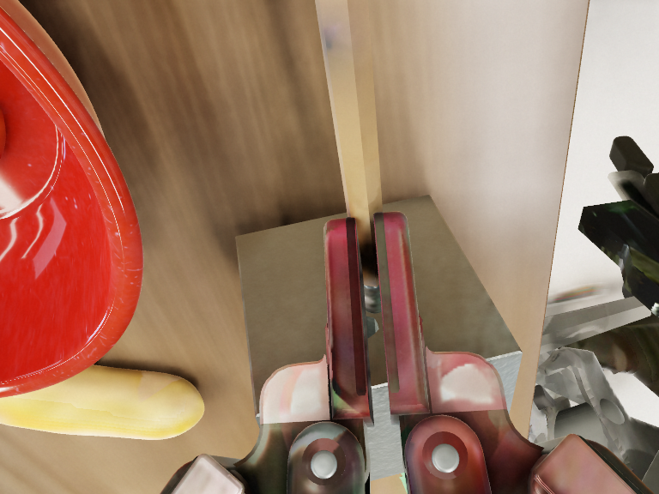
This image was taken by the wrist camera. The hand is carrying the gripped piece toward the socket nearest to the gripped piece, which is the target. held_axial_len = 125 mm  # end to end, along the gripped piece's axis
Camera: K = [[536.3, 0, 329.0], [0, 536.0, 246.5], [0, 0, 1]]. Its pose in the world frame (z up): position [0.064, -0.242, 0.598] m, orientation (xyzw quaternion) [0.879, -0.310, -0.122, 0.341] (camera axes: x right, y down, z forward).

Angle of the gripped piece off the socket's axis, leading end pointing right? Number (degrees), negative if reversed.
+1.1
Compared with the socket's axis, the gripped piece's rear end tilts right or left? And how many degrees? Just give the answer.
left, 1.1°
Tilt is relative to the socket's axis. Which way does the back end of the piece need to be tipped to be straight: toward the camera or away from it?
The back end needs to be tipped away from the camera.
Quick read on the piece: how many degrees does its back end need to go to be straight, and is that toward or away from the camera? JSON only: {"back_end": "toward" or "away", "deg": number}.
{"back_end": "away", "deg": 10.4}
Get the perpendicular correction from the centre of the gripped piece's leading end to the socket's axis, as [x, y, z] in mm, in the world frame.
[-2.8, 1.8, -2.1]
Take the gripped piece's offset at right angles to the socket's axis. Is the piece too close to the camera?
Yes.
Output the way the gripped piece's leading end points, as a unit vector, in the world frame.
[-0.52, -0.84, -0.18]
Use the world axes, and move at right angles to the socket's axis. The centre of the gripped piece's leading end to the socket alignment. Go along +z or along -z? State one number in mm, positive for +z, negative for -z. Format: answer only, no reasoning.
-2
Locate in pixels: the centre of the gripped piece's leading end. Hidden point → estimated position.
(374, 303)
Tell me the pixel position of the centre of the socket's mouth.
(364, 326)
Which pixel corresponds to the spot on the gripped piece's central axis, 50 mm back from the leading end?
(358, 157)
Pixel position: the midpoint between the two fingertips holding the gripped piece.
(367, 233)
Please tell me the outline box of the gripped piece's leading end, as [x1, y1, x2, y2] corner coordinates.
[361, 291, 388, 315]
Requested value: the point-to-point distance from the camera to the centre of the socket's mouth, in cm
14.6 cm
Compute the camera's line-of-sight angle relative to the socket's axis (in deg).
39.0°
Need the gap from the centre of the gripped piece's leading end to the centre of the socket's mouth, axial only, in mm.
12 mm
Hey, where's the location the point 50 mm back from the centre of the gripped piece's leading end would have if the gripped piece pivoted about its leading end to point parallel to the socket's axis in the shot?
(360, 126)
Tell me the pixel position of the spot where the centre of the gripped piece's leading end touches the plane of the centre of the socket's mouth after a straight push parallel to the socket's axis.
(377, 332)
